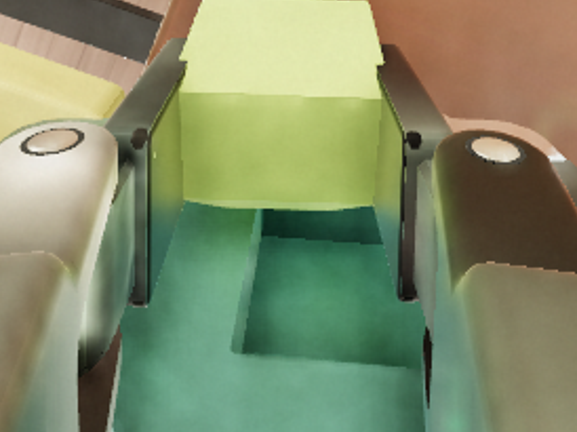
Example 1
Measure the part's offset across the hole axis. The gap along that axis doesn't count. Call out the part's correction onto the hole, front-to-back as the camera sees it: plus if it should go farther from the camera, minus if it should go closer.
-15 mm
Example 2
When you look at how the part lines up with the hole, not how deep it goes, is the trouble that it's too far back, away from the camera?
Yes
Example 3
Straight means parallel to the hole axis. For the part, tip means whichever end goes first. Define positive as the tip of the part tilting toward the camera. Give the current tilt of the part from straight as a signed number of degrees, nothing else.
-5
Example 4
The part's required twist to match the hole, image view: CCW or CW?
CW
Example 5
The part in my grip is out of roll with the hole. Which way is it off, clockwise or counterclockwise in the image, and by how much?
Counterclockwise, by 3°.
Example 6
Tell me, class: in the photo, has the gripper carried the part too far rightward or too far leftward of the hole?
It has carried it too far leftward.
